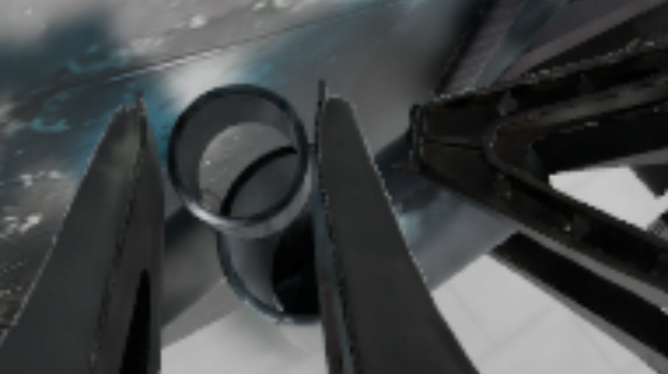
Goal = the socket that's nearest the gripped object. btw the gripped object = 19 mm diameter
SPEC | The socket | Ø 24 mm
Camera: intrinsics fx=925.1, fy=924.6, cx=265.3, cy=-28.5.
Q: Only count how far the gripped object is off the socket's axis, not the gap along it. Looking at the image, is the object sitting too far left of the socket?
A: Yes
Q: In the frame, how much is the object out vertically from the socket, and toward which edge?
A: 8.4 mm, toward the top edge
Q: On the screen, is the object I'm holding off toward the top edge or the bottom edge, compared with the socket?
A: top
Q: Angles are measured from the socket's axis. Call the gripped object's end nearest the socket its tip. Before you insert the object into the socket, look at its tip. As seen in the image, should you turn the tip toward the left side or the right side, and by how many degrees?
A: The right side, 4.2 degrees
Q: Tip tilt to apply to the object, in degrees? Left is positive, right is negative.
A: -4.2°
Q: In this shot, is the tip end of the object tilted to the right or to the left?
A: It's tilted to the left.
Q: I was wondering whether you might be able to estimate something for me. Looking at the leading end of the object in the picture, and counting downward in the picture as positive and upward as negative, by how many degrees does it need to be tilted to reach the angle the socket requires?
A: +7.5°
